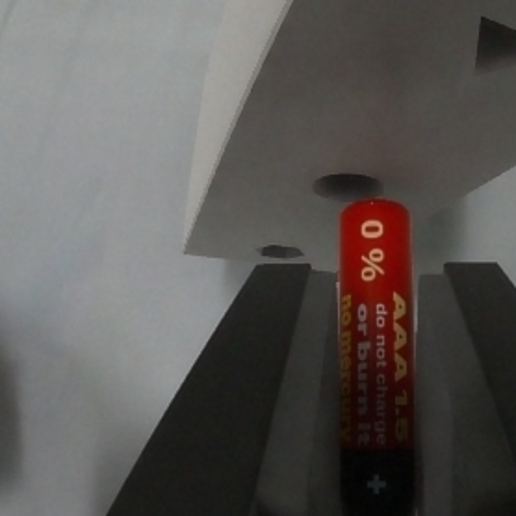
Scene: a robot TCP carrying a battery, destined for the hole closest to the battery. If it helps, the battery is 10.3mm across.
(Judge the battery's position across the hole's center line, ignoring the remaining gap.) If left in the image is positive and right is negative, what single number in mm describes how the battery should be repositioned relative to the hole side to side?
+4 mm
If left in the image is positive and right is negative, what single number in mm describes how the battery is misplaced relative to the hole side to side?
-4 mm
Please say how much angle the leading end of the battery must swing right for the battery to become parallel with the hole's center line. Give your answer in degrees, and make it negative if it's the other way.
1
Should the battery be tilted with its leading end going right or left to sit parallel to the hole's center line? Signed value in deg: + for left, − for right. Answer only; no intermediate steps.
-1
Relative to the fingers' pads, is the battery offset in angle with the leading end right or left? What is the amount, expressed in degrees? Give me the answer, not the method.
0°
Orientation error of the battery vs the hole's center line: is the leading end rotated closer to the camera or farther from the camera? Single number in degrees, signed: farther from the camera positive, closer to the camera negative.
4
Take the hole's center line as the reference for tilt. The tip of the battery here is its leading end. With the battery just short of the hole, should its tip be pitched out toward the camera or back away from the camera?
Out toward the camera
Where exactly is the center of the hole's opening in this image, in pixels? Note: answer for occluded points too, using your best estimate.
(348, 188)
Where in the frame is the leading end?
(375, 210)
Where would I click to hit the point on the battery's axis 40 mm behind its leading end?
(377, 498)
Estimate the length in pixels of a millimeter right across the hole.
6.8
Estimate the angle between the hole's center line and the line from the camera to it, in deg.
67°
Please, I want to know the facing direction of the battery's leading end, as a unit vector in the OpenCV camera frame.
[0.00, -0.96, 0.28]
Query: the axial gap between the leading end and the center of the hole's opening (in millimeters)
3 mm
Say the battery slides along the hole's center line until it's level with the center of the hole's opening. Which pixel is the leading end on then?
(375, 189)
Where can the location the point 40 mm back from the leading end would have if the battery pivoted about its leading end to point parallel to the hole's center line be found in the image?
(370, 495)
